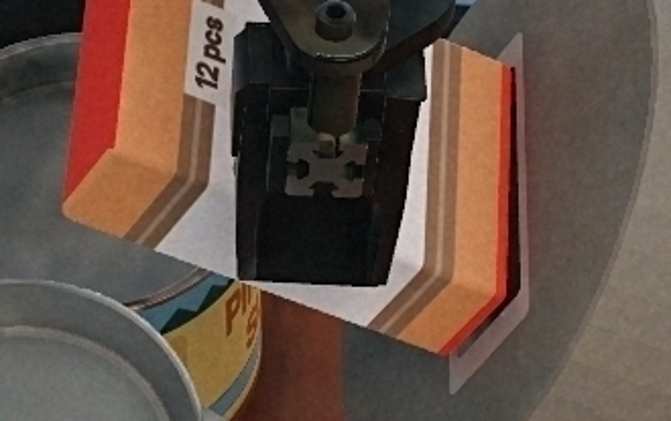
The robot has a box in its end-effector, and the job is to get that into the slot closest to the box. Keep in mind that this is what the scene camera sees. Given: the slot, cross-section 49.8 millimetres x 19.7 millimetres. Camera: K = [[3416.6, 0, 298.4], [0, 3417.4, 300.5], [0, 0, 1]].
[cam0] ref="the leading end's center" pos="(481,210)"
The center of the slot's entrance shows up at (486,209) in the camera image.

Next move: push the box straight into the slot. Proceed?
Not yet. Turn the box 4 deg anticlockwise, as seen from its rear end. Then slide it straight in.
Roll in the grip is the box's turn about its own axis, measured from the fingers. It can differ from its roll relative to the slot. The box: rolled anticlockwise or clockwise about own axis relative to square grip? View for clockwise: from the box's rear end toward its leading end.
Clockwise
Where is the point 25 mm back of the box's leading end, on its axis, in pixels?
(351,160)
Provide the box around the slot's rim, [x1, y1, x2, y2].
[454, 63, 521, 360]
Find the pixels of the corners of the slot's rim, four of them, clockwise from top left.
(515,63), (521,296), (457,360), (454,129)
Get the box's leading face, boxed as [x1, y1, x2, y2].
[447, 66, 515, 359]
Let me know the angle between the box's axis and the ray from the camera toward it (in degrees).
66 deg
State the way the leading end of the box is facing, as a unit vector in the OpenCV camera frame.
[0.87, 0.32, 0.38]
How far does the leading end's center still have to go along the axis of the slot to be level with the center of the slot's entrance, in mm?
0.7 mm
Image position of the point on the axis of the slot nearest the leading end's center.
(483,208)
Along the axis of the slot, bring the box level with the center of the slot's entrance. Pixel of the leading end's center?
(485,212)
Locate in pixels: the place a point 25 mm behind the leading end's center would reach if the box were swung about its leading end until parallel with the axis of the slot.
(350,161)
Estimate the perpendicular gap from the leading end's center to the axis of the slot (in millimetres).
0.5 mm
